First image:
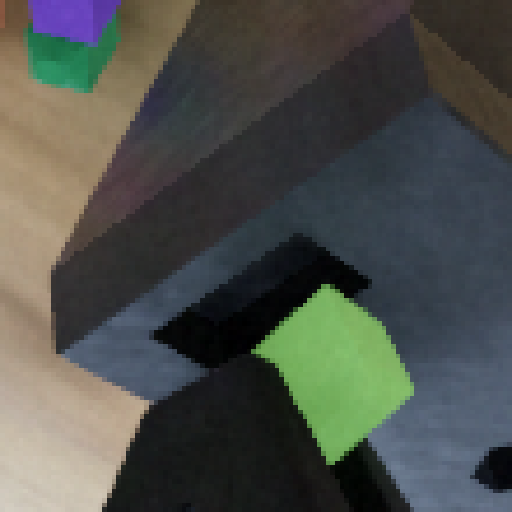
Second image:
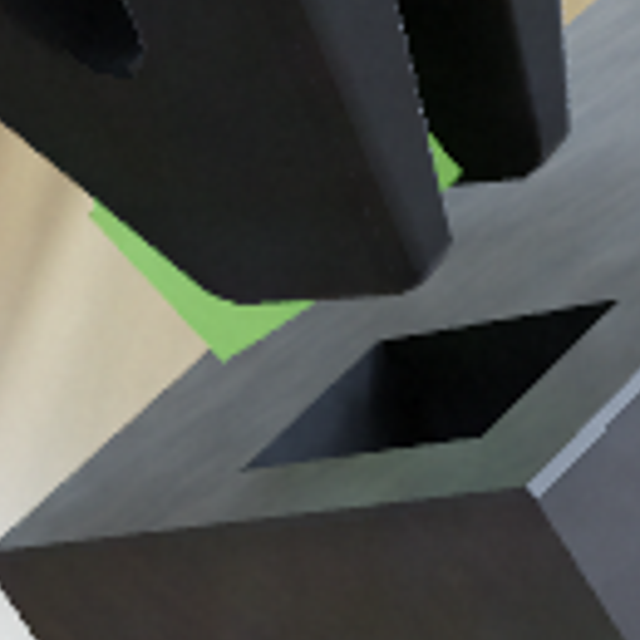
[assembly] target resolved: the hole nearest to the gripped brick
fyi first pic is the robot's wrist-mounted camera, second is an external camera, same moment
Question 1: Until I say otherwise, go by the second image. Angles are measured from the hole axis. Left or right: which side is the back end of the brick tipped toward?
Left

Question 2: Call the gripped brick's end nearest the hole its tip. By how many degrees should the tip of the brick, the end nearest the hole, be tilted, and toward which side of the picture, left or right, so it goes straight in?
10° to the left

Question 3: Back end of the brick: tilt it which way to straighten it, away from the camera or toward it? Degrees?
Toward the camera, 9°

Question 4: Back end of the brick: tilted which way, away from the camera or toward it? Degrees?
Away from the camera, 9°

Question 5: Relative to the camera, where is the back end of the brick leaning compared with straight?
Away from the camera

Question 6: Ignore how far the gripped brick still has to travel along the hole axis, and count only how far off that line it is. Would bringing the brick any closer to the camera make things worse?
No

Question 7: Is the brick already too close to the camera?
No

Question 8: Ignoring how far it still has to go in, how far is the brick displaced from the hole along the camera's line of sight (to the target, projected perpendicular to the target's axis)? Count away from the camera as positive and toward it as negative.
+2.0 mm
